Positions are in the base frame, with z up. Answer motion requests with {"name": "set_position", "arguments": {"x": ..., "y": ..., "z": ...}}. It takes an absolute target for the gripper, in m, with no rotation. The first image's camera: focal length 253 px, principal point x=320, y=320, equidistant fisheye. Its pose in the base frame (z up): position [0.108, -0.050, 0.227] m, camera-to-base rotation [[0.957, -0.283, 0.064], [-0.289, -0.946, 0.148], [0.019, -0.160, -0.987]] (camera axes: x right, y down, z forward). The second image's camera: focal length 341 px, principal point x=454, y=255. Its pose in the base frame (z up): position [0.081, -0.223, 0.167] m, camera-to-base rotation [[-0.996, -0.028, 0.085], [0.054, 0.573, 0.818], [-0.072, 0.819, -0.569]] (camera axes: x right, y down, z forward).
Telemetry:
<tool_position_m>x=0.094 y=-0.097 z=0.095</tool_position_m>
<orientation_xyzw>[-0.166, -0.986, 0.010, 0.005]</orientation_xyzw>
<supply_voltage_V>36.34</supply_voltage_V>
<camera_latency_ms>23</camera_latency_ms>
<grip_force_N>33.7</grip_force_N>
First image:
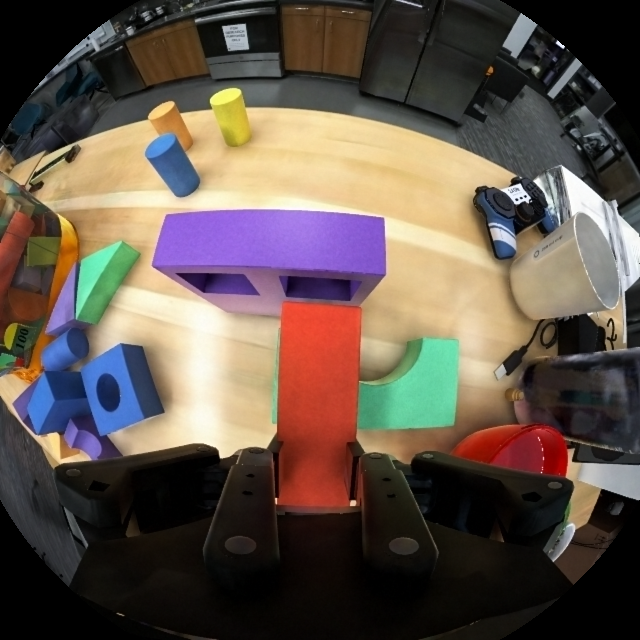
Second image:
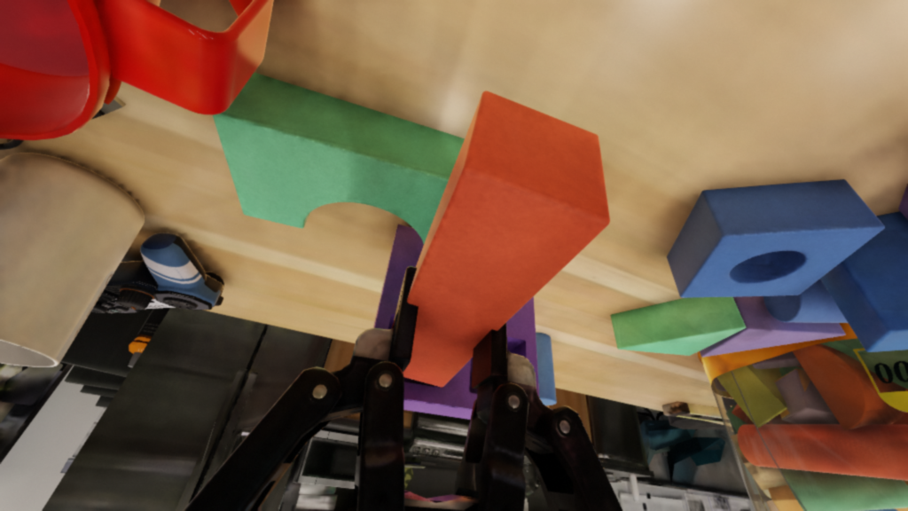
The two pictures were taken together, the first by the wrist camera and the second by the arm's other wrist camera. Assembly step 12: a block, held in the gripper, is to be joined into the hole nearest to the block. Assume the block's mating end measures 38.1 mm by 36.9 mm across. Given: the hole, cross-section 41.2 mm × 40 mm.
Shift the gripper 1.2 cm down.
{"name": "set_position", "arguments": {"x": 0.094, "y": -0.097, "z": 0.083}}
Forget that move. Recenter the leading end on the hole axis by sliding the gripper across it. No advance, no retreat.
{"name": "set_position", "arguments": {"x": 0.094, "y": -0.097, "z": 0.092}}
